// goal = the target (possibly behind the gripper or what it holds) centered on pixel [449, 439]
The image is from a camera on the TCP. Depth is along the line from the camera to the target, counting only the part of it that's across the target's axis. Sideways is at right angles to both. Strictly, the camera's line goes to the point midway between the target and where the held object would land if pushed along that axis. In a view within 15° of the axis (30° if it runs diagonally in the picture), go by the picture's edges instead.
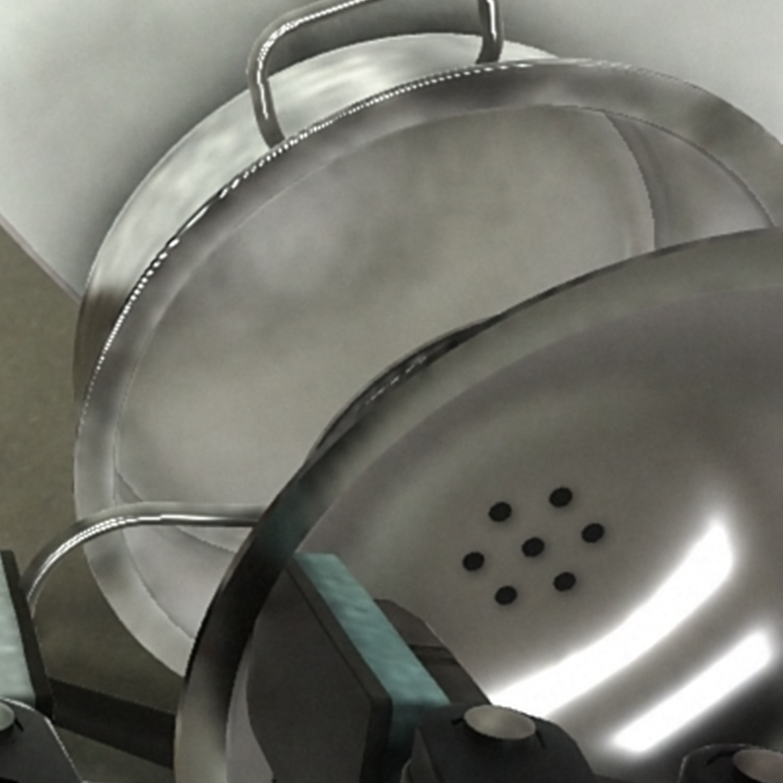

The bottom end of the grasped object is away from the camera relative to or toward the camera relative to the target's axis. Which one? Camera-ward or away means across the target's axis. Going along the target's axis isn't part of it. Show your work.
Leading end at [508, 519], target at [449, 439]
Gap along the axis ≈ 17.9 mm
Pushed straight in, it lands at [453, 448]
Its miss has a component of 10.2 px away from the camera
Scale that way ≈ 6.0 px/mm
Offset = 10.2 / 6.0 = 1.7 mm
=> away
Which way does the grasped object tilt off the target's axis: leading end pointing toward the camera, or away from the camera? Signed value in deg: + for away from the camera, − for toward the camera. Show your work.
If it were straight, the grasped object would be seen about 41° from end-on
It's seen about 37° from end-on
Its tail end leans 41 - 37 = 4° toward the camera, so its leading end points away from the camera
=> 4
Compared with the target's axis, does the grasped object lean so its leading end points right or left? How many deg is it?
2° left
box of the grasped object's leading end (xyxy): [280, 304, 745, 705]
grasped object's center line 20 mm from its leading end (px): [582, 602]
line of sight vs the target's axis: 38°
